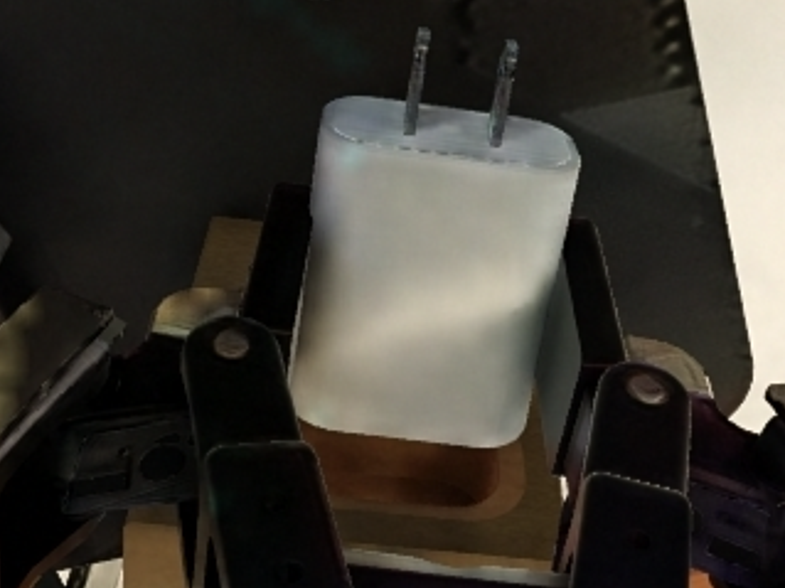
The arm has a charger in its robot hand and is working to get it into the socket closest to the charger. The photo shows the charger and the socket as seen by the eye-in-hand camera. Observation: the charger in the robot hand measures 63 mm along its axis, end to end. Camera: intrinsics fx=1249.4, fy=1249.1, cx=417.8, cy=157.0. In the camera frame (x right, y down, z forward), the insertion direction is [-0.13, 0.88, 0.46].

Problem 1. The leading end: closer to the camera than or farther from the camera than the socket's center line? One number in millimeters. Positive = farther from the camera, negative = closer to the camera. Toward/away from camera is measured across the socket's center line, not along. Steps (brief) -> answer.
Leading end at x=405, y=400, socket at x=384, y=450
Gap along the axis ≈ 14.4 mm
Pushed straight in, it lands at x=394, y=467
Its miss has a component of 15.9 px closer to the camera
Scale that way ≈ 4.0 px/mm
Offset = 15.9 / 4.0 = 4.0 mm
Answer: -4.0
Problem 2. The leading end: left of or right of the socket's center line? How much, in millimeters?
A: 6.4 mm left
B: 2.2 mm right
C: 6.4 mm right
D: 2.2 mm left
B
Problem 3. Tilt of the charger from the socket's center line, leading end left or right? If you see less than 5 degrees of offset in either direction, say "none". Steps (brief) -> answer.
Leading end at x=405, y=400
50 mm back along its center line: x=453, y=113
If it were straight, that would be at x=447, y=128
The difference has a component of 4.0 px right
At about 6.83 px/mm, that's 4.0 / 6.83 = 0.6 mm
Its back end leans asin(0.6 / 50) = 1° that way, so its leading end points left
Answer: none
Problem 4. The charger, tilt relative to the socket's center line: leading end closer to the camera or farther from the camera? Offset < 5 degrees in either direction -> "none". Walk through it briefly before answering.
If it were straight, the charger would be seen about 51° from end-on
It's seen about 58° from end-on
Its back end leans 58 - 51 = 7° farther from the camera, so its leading end points closer to the camera
Answer: closer
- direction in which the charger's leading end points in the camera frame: [-0.15, 0.92, 0.36]
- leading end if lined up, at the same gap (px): x=394, y=383
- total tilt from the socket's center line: 7 degrees
